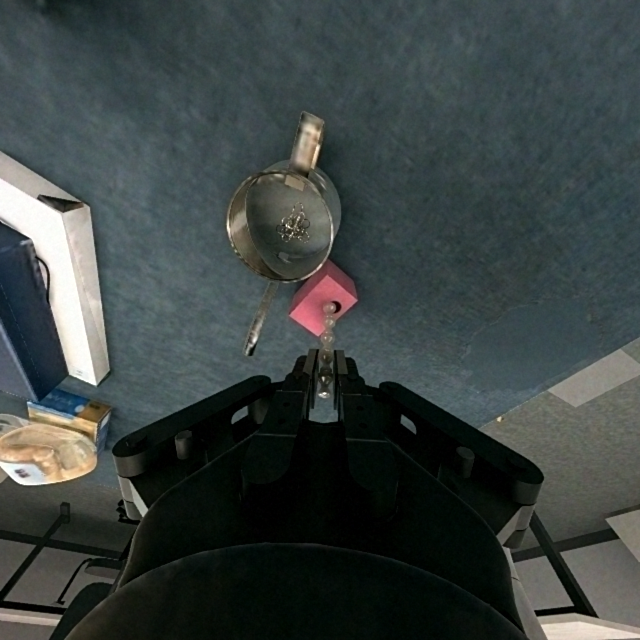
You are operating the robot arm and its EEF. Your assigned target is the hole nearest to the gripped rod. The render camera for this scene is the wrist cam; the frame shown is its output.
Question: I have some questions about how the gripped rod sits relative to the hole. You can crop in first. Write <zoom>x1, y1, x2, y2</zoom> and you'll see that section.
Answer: <zoom>270, 260, 370, 360</zoom>
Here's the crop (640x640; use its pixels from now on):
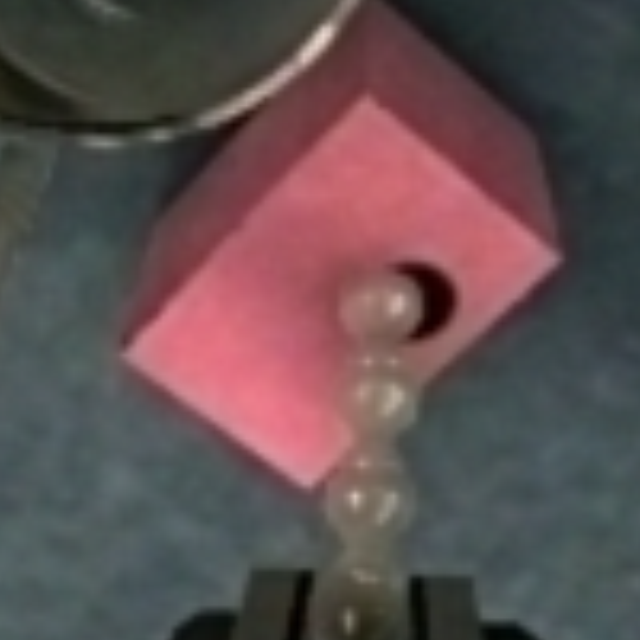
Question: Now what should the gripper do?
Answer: Tilt the gripped rod's rear end 2.7° right and 17.7° to the near side, pivoting on its leading end. Shift the gripped rod 4.1 mm right and 2.6 mm to the far side. Then guide it straight in.
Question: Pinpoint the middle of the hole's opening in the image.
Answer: (411, 302)
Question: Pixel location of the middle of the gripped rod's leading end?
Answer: (381, 293)
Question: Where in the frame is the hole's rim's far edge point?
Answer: (412, 339)
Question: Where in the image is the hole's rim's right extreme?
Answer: (455, 301)
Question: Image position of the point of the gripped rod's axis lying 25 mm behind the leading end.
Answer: (372, 440)
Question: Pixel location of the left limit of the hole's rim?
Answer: (367, 303)
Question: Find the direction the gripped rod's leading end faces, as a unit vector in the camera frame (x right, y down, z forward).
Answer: [0.07, -0.77, 0.64]
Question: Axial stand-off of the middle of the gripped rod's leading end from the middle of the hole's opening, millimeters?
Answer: 2.0 mm
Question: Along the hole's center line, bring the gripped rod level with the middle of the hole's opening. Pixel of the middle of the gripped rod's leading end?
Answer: (381, 286)
